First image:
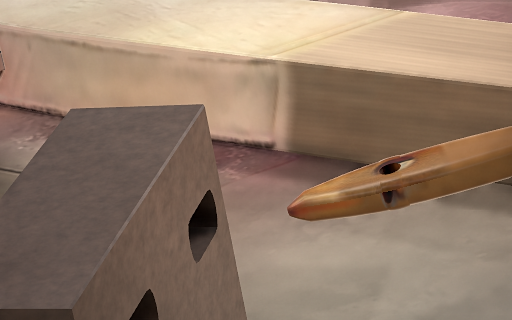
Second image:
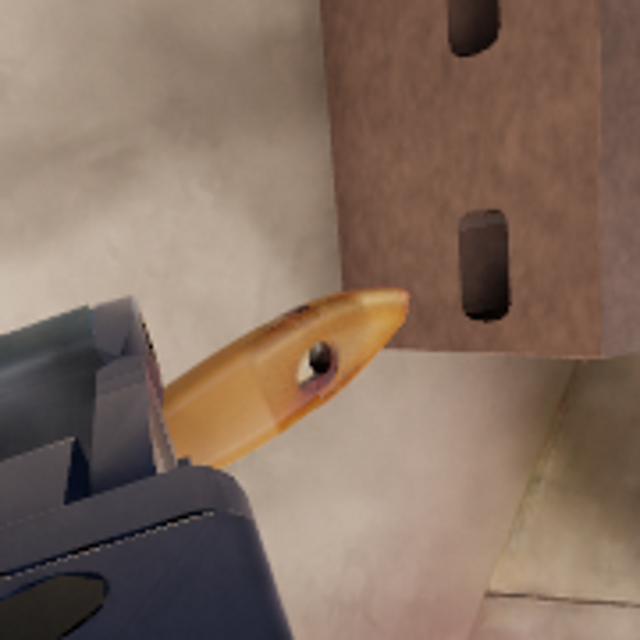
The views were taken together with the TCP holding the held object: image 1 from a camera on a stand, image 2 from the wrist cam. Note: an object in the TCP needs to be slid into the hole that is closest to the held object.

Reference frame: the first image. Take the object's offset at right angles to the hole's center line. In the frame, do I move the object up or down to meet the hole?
down

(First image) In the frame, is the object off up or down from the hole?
up

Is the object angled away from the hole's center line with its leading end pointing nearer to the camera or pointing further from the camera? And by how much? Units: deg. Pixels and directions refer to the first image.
9° nearer

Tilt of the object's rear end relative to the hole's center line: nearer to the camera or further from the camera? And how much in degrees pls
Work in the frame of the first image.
9° further

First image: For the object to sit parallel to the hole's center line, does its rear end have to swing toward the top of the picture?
No

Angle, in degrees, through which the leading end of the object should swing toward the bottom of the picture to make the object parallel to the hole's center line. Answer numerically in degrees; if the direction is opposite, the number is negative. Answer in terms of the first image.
-14
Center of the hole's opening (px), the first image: (203, 226)
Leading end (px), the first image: (288, 211)
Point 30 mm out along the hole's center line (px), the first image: (300, 224)
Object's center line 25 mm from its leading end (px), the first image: (371, 189)
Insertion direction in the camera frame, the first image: [-0.95, 0.02, 0.32]
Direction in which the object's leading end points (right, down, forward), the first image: [-0.95, 0.26, 0.15]
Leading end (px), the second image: (404, 295)
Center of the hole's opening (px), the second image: (483, 265)
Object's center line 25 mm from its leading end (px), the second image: (326, 344)
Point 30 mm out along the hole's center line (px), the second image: (379, 285)
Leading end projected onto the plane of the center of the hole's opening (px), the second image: (494, 278)
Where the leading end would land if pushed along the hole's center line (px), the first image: (204, 212)
